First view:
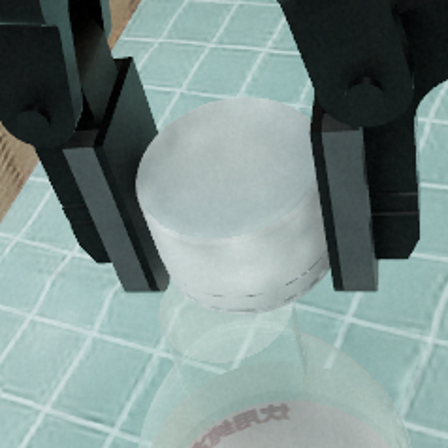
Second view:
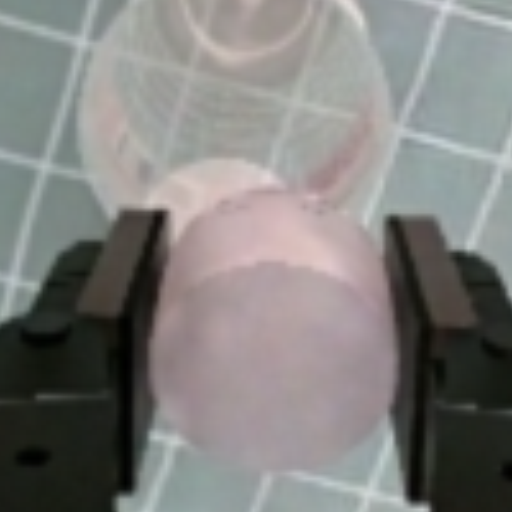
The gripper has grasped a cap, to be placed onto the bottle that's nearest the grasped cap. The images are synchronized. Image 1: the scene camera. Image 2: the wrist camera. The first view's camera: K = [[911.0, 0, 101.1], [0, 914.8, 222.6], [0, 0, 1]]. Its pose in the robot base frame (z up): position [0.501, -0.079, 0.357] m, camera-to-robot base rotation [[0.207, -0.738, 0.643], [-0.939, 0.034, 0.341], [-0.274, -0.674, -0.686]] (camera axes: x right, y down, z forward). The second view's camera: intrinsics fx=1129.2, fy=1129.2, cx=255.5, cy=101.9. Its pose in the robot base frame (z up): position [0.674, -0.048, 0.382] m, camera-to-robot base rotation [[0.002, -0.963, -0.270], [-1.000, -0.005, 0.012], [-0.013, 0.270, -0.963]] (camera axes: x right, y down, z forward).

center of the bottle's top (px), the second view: (222, 238)
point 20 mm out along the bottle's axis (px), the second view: (216, 294)
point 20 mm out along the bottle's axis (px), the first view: (204, 236)
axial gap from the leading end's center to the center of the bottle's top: 18.2 mm

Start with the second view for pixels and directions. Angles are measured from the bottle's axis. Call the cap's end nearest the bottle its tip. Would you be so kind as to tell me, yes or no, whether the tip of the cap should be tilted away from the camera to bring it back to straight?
Yes

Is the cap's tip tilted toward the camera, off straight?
Yes.
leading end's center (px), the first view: (250, 241)
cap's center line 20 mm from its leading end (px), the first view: (227, 166)
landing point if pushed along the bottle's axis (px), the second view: (274, 237)
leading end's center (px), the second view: (275, 287)
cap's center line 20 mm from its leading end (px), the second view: (273, 369)
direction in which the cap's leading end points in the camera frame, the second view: [0.03, -0.34, 0.94]
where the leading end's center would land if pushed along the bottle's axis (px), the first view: (266, 305)
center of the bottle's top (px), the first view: (224, 305)
